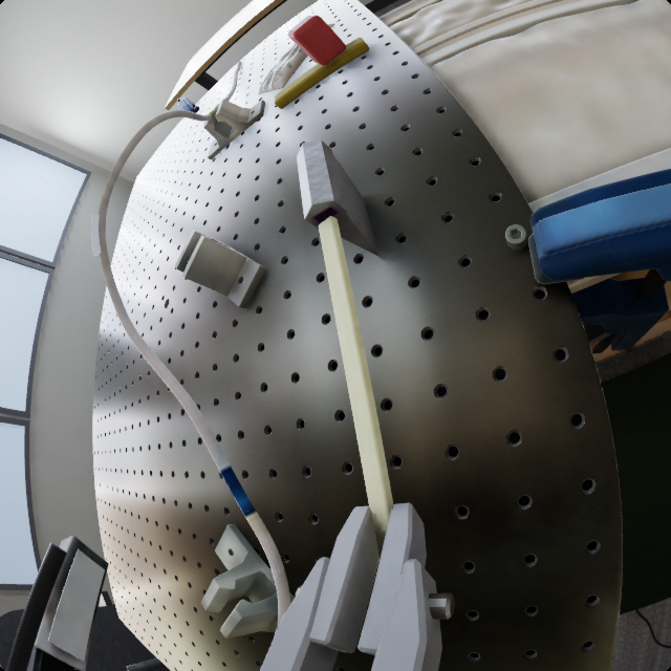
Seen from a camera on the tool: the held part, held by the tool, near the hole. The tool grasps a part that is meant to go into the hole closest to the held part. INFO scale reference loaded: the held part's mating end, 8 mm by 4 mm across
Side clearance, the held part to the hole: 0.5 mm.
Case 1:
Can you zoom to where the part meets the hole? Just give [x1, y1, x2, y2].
[270, 170, 380, 280]
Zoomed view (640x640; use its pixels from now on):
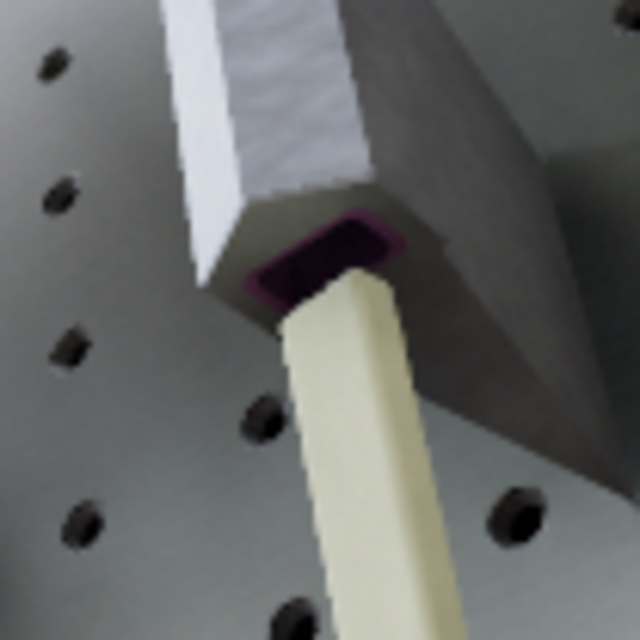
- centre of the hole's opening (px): (324, 263)
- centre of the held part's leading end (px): (333, 299)
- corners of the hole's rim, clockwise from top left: (249, 279), (354, 214), (398, 249), (295, 311)
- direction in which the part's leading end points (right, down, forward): [-0.17, -0.95, 0.27]
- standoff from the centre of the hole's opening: 2.9 mm
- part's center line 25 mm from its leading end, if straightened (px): (388, 598)
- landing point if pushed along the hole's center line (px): (328, 269)
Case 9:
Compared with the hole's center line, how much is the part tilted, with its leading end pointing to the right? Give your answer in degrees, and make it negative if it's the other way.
-1
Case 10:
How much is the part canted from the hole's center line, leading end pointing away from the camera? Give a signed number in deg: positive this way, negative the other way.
-5
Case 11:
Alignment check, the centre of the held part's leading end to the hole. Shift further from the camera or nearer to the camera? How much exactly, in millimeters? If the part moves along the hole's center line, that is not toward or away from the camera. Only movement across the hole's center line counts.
nearer, 0.6 mm
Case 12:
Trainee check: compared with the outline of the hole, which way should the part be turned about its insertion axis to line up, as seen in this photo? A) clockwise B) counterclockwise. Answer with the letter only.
A
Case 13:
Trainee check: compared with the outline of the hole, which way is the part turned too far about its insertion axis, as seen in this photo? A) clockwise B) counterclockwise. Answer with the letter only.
B
